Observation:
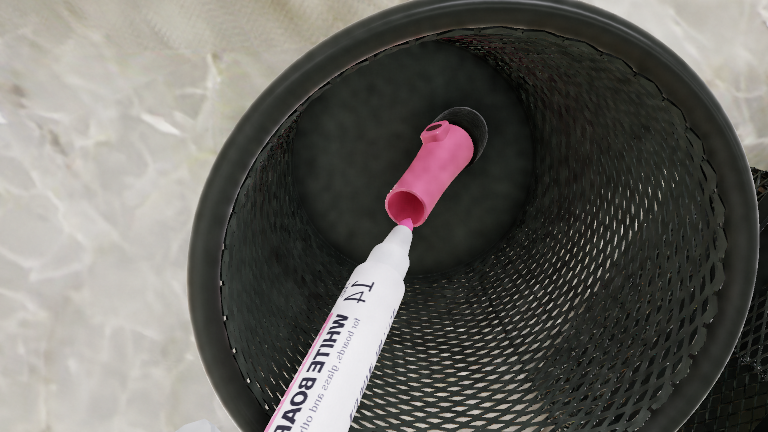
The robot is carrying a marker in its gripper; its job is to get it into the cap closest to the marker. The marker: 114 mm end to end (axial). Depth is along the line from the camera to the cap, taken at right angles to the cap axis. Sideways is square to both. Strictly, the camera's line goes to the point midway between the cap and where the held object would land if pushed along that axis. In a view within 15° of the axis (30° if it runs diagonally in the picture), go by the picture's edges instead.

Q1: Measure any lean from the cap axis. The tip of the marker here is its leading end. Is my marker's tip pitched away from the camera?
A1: Yes.

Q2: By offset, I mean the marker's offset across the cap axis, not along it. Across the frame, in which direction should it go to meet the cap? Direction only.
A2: left

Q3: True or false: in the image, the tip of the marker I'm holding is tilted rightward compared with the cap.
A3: False

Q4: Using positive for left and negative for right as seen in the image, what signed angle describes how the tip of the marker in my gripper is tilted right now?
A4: 5°

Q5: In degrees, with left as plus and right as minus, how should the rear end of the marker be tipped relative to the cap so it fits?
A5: +5°
